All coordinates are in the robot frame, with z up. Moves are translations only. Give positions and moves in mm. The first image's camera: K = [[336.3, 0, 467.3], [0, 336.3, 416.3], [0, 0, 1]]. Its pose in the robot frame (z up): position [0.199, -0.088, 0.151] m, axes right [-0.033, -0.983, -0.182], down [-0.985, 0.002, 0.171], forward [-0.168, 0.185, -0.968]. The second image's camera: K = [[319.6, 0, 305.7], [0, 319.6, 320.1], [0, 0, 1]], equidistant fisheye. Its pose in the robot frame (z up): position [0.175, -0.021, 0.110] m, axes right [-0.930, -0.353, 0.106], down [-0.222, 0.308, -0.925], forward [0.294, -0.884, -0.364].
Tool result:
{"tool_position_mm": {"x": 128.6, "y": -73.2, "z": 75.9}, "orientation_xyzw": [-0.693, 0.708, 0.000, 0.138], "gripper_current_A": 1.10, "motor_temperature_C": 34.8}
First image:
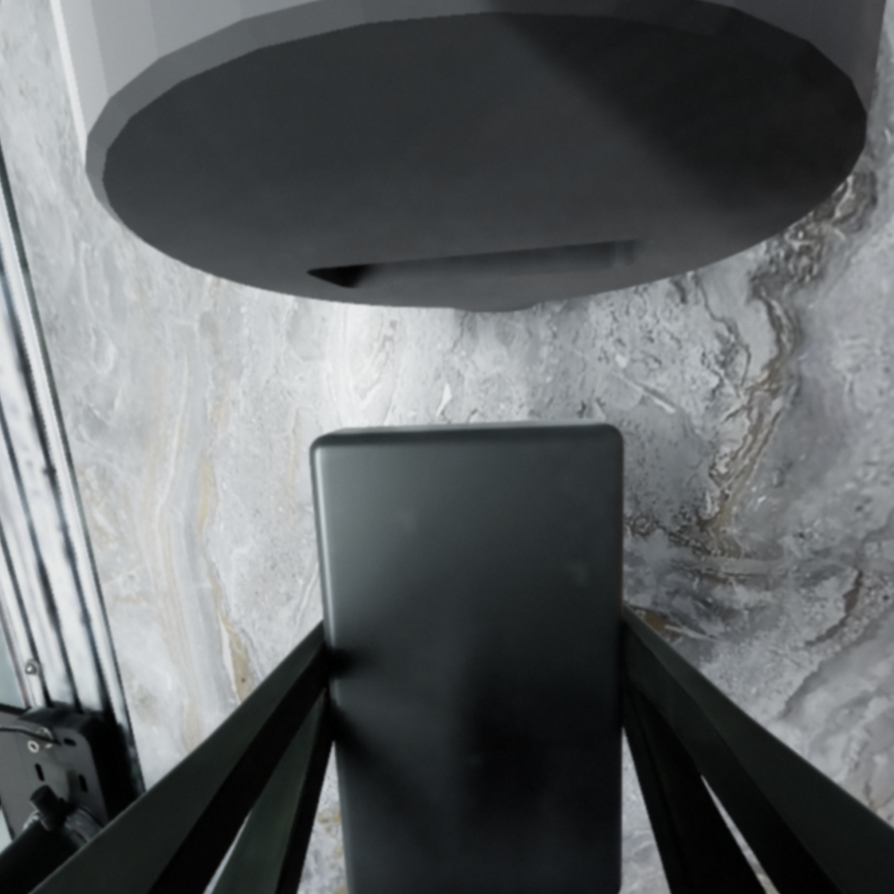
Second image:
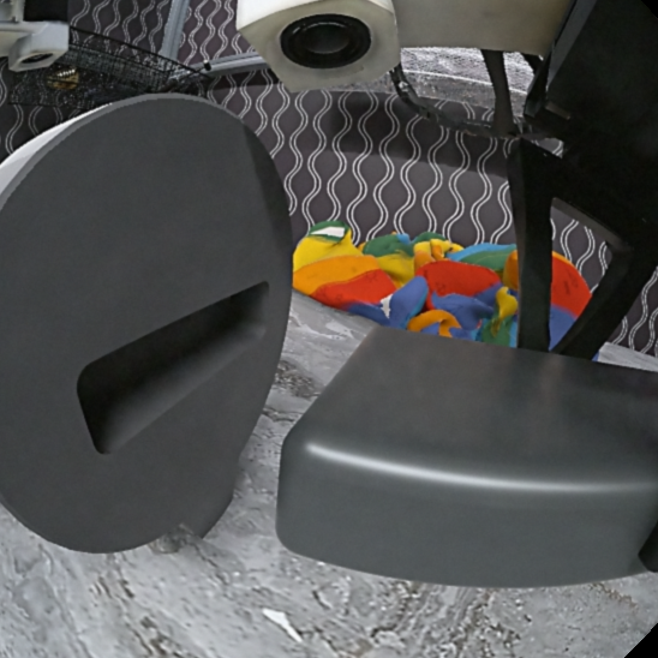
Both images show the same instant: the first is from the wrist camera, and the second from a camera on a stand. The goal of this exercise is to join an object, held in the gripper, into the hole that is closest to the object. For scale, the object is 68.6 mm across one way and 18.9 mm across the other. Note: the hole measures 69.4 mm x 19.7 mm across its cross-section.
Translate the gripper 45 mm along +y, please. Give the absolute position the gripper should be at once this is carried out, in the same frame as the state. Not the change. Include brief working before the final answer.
Now at {"x": 128.6, "y": -73.2, "z": 75.9}
Move by {"x": 0.0, "y": 45.0, "z": 0.0}
x: 128.6 + 0.0 = 128.6
y: -73.2 + 45.0 = -28.2
z: 75.9 + 0.0 = 75.9
Answer: {"x": 128.6, "y": -28.2, "z": 75.9}
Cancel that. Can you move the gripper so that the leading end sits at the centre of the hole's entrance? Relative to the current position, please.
{"x": 34.7, "y": -2.1, "z": -0.5}
